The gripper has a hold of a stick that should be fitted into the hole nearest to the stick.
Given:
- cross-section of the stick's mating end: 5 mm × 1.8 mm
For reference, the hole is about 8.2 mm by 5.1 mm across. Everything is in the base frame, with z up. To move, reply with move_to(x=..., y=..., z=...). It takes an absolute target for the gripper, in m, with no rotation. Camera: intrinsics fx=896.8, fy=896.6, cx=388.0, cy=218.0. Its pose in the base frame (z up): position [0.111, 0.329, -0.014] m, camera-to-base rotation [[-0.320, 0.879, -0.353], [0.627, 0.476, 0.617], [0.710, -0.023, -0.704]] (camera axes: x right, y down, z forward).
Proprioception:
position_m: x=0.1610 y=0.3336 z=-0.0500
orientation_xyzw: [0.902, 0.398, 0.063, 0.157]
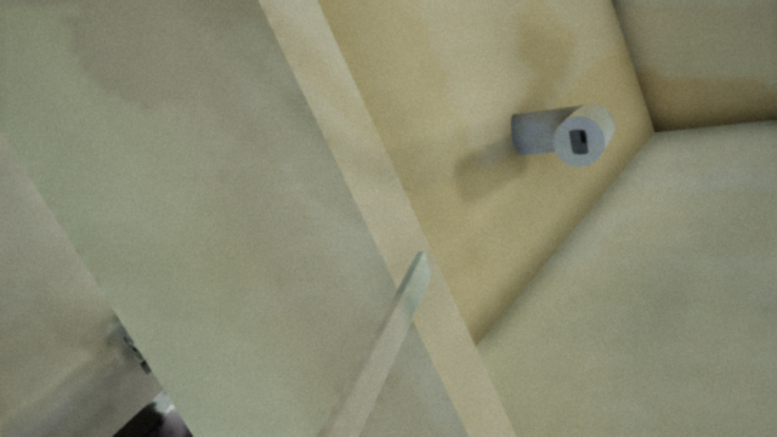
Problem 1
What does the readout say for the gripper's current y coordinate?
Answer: 0.3336 m
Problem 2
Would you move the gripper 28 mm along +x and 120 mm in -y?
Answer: move_to(x=0.1890, y=0.2136, z=-0.0500)
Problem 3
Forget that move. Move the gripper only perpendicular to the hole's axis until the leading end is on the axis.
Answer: move_to(x=0.1629, y=0.3375, z=-0.0466)
